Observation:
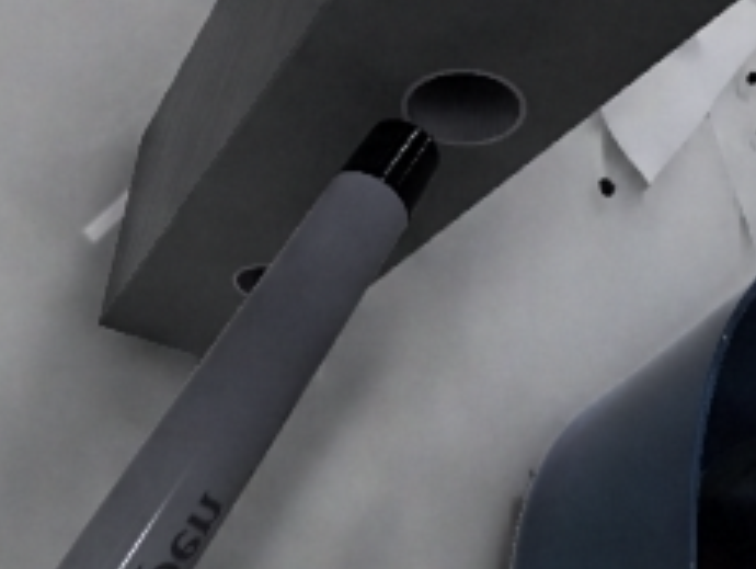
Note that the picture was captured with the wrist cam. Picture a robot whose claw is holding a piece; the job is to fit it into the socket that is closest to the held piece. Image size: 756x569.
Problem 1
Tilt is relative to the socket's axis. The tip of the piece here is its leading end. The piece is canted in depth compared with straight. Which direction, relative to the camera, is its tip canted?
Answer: Away from the camera
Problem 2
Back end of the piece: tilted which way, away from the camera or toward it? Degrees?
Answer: Toward the camera, 7°
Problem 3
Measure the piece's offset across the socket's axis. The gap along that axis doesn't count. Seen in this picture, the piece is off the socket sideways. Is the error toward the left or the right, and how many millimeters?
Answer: Toward the left, 5.7 mm
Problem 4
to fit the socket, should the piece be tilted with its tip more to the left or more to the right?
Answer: left
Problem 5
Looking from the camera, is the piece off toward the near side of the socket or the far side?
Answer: Far side
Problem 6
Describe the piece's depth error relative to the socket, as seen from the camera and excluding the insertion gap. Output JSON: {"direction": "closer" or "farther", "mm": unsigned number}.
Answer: {"direction": "farther", "mm": 1.5}
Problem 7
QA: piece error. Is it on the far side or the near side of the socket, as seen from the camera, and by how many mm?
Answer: Far side, 1.5 mm
